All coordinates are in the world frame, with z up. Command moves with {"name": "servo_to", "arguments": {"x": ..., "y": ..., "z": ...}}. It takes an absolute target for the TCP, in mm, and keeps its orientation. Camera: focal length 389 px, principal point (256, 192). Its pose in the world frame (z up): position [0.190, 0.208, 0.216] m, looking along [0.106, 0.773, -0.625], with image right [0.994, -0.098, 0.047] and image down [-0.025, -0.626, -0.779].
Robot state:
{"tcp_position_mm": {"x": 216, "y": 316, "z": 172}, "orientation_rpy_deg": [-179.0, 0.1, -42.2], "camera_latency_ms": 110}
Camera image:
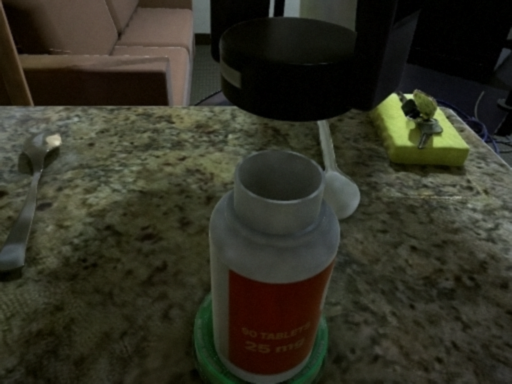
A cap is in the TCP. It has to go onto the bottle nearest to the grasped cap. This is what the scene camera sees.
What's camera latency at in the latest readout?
110 ms

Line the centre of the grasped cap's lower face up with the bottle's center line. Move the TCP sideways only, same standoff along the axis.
{"name": "servo_to", "arguments": {"x": 216, "y": 319, "z": 172}}
